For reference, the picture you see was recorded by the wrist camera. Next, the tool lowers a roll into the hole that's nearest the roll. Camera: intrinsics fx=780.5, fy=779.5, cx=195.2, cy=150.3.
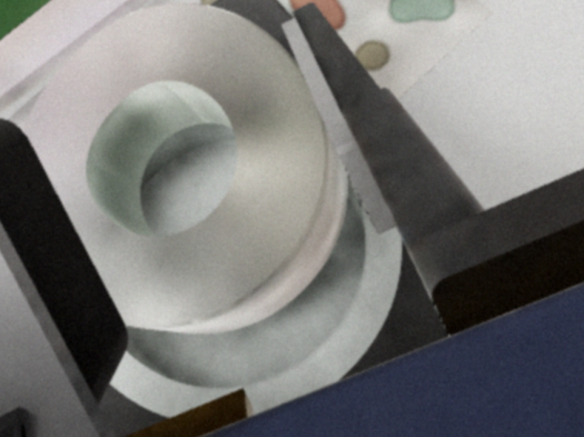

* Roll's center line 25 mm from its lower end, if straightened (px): (175, 148)

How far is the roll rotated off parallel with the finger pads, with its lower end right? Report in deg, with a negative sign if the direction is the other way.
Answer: 0
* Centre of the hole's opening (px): (220, 241)
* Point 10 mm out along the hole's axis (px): (211, 229)
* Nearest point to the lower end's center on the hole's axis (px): (212, 231)
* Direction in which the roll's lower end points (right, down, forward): [0.31, 0.25, 0.92]
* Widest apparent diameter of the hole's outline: 282 px
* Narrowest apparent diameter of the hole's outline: 267 px
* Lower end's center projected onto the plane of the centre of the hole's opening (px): (212, 200)

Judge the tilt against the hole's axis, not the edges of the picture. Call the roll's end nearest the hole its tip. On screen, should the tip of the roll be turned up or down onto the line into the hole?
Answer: down

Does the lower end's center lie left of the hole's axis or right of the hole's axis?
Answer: Left

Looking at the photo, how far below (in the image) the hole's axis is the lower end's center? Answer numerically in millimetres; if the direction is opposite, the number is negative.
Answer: -10.4
